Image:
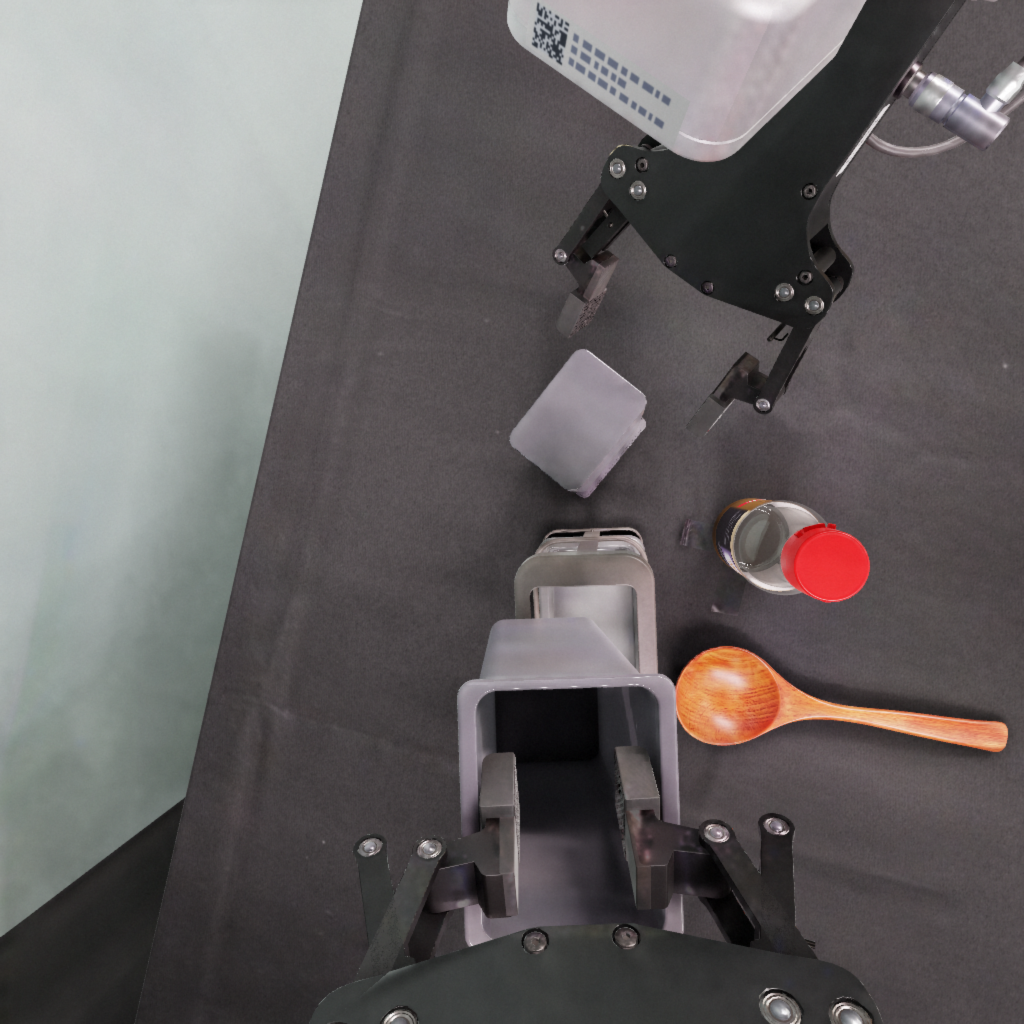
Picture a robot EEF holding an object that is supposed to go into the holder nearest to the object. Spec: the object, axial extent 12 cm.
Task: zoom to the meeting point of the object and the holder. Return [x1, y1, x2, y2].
[340, 510, 770, 940]
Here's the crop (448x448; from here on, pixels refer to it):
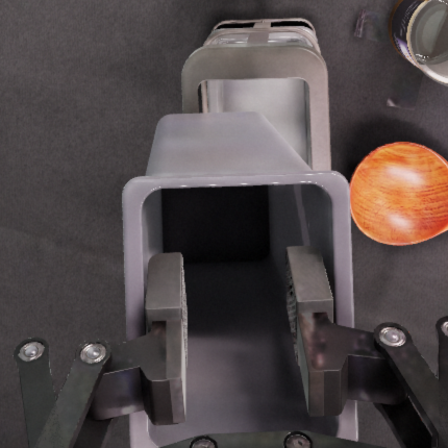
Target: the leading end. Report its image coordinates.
(214, 188)
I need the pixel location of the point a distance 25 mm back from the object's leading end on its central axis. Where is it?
(217, 205)
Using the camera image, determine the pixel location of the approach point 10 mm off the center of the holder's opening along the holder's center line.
(254, 160)
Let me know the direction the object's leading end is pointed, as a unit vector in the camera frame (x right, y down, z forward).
[0.00, 0.01, 1.00]
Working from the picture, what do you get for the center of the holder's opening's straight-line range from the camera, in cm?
31.0 cm
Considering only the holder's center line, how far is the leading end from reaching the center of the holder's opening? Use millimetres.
Hard to tell when looking along the axis: roughly 10 to 42 mm. A look from the side would settle it.
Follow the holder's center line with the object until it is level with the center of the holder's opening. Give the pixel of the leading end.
(218, 173)
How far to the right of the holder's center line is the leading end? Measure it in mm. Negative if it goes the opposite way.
-12.6
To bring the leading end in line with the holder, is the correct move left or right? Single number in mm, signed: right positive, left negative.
12.6
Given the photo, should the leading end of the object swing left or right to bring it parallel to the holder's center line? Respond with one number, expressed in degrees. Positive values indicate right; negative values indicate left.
7
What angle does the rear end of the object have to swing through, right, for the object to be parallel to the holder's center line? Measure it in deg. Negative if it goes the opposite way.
-7
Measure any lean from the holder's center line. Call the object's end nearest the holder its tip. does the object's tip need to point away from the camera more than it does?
no
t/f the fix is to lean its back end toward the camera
false
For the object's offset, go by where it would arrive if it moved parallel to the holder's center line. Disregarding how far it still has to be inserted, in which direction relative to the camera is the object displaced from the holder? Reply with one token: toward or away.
away
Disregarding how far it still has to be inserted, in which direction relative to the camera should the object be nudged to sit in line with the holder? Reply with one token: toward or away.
toward
